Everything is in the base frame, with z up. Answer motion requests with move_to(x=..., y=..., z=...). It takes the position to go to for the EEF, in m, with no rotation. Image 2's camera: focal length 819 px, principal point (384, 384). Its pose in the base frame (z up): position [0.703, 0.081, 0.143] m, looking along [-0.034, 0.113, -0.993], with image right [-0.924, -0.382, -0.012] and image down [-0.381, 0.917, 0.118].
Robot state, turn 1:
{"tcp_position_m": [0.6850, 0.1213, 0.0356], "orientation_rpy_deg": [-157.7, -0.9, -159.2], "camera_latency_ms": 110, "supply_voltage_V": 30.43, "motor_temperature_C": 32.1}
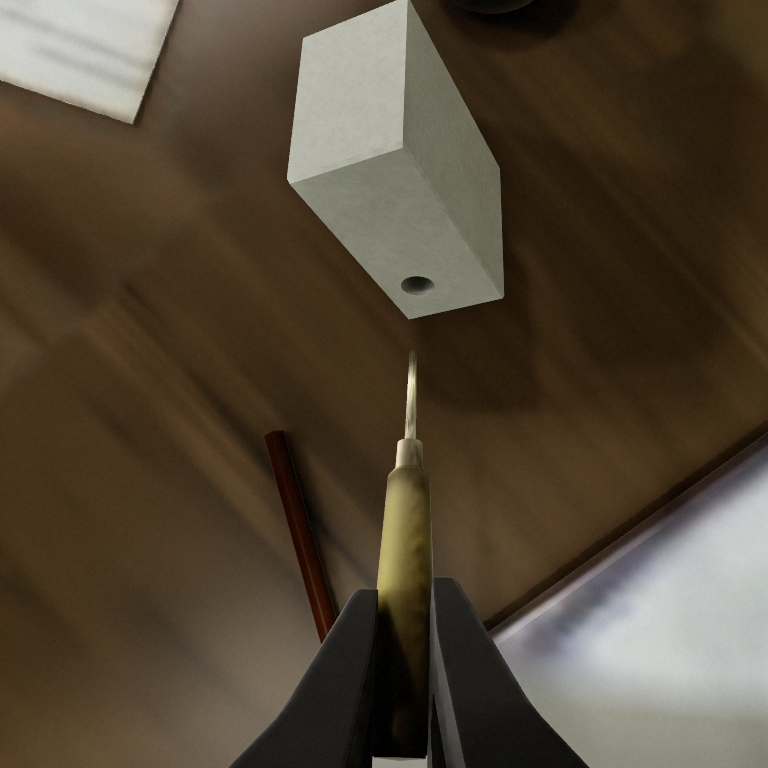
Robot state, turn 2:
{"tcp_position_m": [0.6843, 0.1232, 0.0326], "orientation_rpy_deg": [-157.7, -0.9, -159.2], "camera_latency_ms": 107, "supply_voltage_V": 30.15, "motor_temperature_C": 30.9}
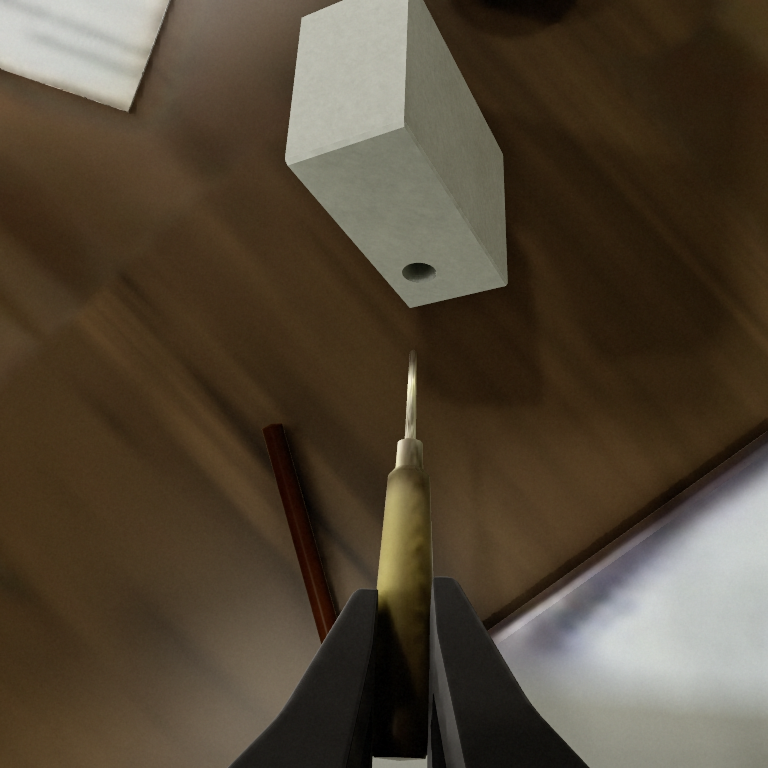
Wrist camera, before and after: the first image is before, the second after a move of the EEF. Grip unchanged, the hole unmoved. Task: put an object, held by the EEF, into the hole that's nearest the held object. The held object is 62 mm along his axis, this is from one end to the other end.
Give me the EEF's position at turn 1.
[0.6850, 0.1213, 0.0356]
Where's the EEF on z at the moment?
0.0326 m
